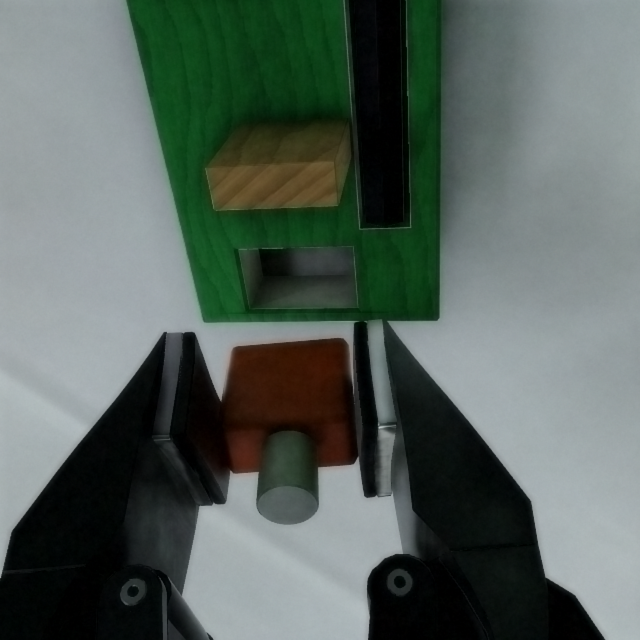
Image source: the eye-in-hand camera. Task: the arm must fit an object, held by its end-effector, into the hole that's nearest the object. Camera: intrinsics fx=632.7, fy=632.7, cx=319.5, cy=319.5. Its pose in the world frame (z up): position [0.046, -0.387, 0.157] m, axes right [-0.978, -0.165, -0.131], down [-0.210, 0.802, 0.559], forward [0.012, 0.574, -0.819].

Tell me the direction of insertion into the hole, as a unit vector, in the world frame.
[0.00, 0.00, -1.00]
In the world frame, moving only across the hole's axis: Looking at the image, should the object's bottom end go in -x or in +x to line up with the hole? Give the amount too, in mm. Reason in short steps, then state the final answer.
Move right ≈ -3.5 mm, along [-1.00, 0.09, 0.00]
Move away from the camera ≈ -6.4 mm, along [0.09, 1.00, 0.00]
x: -3.5 × -1.0 + -6.4 × 0.09 = 2.9 mm
Answer: +x, 2.9 mm
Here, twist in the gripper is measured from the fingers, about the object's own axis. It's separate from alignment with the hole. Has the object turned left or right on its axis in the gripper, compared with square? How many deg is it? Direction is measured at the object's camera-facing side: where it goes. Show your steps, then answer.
Across its leading end, its midline runs from (236, 367) to (347, 358)
Square in the fingers, that would run from (236, 367) to (347, 359)
So it's rolled about 1° left
Answer: left, 1 degree
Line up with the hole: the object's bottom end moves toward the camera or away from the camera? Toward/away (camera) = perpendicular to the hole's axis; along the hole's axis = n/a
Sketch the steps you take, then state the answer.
Leading end at (291, 363), hole at (298, 280)
Gap along the axis ≈ 21.1 mm
Pushed straight in, it lands at (307, 307)
Its miss has a component of 23.2 px away from the camera
Scale that way ≈ 3.65 px/mm
Offset = 23.2 / 3.65 = 6.4 mm
Answer: toward
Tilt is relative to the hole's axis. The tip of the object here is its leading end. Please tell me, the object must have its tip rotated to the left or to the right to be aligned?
To the right.
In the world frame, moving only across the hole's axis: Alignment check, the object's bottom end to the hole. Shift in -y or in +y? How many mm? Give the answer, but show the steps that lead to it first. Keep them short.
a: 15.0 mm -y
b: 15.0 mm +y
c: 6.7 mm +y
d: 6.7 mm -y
Move right ≈ -3.5 mm, along [-1.00, 0.09, 0.00]
Move away from the camera ≈ -6.4 mm, along [0.09, 1.00, 0.00]
y: -3.5 × 0.09 + -6.4 × 1.0 = -6.7 mm
Answer: d
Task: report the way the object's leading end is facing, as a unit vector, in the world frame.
[0.15, 0.01, -0.99]
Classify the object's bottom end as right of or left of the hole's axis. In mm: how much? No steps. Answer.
right, 3.5 mm
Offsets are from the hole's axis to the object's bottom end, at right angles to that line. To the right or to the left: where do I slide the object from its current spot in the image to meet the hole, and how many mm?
To the left, 3.5 mm
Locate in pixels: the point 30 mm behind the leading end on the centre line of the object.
(288, 476)
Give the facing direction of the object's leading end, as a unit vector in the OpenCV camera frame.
[-0.02, -0.57, 0.82]
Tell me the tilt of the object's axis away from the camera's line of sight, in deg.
39 degrees
